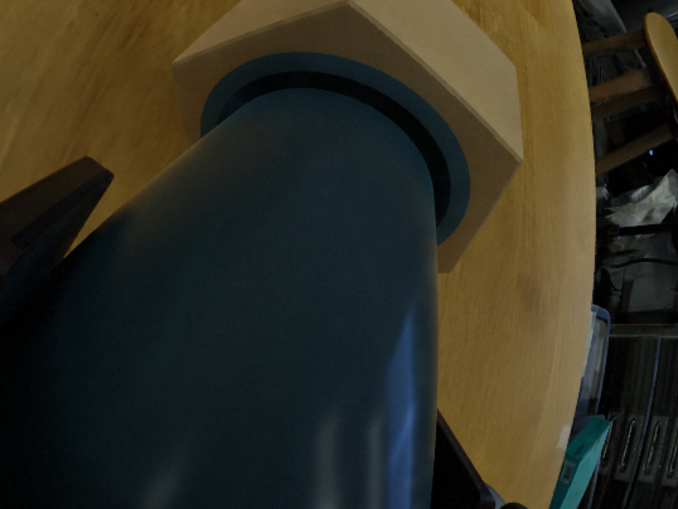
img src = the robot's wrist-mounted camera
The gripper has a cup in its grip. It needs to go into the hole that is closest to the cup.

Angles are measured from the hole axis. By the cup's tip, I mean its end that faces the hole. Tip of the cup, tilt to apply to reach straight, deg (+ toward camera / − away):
6°
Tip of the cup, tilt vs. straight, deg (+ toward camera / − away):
-6°
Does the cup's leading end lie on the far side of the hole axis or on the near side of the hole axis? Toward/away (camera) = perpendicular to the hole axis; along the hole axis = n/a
Near side
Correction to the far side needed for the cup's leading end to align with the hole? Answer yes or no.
Yes
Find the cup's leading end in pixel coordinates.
(322, 184)
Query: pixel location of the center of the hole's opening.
(325, 178)
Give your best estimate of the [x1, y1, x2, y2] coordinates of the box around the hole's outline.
[215, 71, 450, 253]
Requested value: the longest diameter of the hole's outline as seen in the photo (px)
246 px
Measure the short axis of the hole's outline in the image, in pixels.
166 px
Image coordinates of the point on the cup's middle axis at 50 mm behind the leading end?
(239, 366)
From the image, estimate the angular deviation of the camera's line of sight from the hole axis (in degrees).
49°
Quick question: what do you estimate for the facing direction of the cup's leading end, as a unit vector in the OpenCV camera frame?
[0.33, -0.67, 0.66]
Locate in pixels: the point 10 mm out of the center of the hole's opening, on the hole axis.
(313, 207)
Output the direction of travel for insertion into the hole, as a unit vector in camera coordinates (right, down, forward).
[0.35, -0.74, 0.58]
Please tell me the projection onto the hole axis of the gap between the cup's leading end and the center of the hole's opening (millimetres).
5 mm
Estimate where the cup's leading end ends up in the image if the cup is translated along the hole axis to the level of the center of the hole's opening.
(328, 170)
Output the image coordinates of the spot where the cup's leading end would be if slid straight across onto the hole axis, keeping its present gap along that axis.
(320, 192)
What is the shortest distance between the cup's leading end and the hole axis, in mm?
3 mm
